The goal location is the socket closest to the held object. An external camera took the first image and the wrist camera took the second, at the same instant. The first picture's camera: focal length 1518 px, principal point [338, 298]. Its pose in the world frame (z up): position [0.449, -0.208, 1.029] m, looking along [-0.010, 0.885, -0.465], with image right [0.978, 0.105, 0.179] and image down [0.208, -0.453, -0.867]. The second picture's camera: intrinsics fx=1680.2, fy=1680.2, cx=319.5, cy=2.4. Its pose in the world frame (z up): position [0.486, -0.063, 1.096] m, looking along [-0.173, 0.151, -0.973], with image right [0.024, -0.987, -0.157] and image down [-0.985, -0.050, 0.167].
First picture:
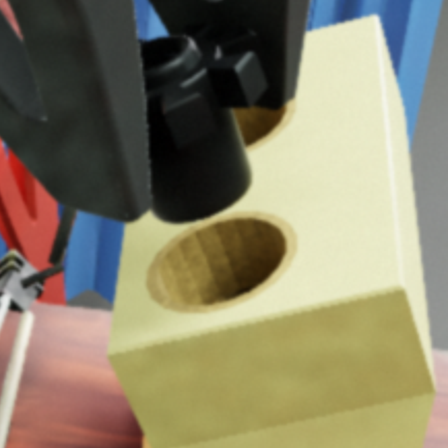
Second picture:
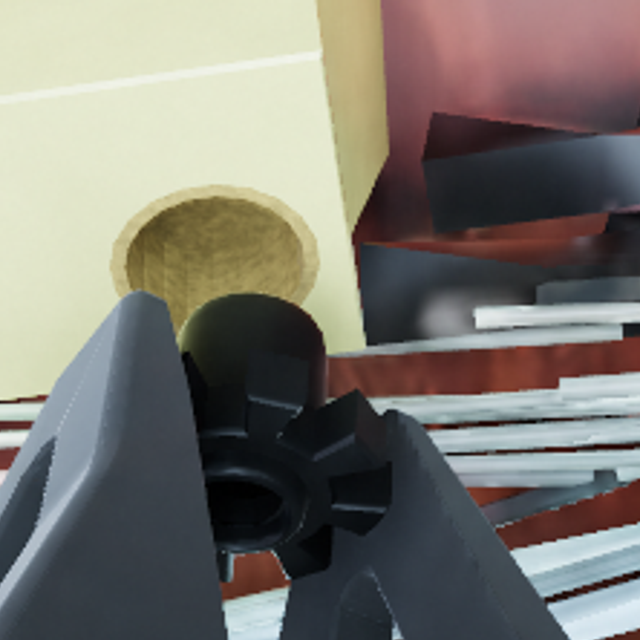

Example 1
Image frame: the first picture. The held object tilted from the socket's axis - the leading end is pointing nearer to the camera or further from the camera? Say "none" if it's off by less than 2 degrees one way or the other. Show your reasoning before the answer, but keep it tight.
If it were straight, the held object would be seen about 58° from end-on
It's seen about 65° from end-on
Its tail end leans 65 - 58 = 7° further from the camera, so its leading end points nearer to the camera
So: Nearer
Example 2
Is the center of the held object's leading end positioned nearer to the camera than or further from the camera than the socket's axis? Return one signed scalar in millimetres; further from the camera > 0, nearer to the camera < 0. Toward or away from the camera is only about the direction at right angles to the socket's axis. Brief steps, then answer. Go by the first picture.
The first picture: leading end at [204, 198], socket at [221, 260]
The second picture: leading end at [253, 336], socket at [215, 265]
Let g be the gap along the axis, d the offset away from the first picture's camera, and s the offset to the right in the first picture
s ≈ 0.9 mm
In the first picture it looks 8.1 mm out along the axis: 0.82 g + 0.57 d = 8.1
In the second picture it looks 3.3 mm across the axis (right is positive): -0.93 d - 0.37 s = 3.3
Solving: g = 12.6 mm, d = -3.9 mm
So: -3.9
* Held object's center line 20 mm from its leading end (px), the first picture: [147, 55]
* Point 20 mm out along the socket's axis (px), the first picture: [172, 137]
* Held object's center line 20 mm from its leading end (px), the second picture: [235, 516]
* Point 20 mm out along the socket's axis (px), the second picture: [220, 415]
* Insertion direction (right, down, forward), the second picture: [-0.07, -0.55, 0.83]
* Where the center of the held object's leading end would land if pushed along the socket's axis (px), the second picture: [248, 247]
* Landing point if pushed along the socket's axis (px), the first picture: [233, 274]
